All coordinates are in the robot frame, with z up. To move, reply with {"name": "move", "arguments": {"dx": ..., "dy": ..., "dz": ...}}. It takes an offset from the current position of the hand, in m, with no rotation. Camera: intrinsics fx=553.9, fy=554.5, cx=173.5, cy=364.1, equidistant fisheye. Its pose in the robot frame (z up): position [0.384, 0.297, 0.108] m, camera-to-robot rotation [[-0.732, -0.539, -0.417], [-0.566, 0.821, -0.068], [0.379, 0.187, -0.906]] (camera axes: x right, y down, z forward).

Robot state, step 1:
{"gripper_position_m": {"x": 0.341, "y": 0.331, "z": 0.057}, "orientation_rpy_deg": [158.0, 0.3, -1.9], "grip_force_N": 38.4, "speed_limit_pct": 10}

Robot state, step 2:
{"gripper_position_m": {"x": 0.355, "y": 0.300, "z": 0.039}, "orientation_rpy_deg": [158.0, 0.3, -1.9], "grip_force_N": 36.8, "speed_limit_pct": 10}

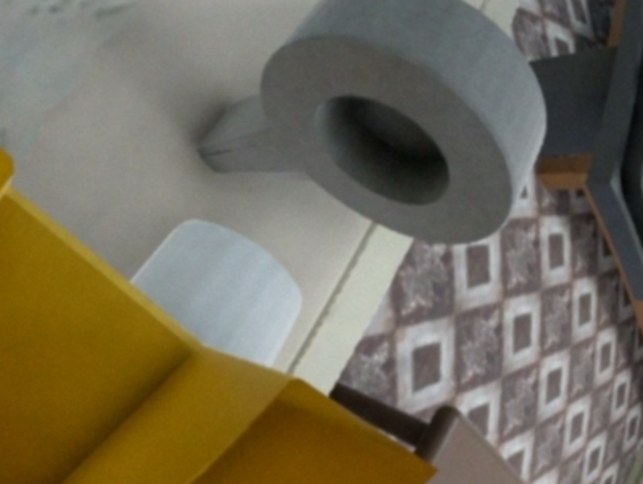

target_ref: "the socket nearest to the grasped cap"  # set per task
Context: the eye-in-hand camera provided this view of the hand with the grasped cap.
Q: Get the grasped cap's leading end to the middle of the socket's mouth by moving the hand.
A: {"name": "move", "arguments": {"dx": -0.005, "dy": -0.025, "dz": 0.007}}

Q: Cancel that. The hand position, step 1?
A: {"x": 0.341, "y": 0.331, "z": 0.057}

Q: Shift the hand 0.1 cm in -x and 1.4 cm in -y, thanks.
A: {"name": "move", "arguments": {"dx": -0.001, "dy": -0.014, "dz": 0.000}}
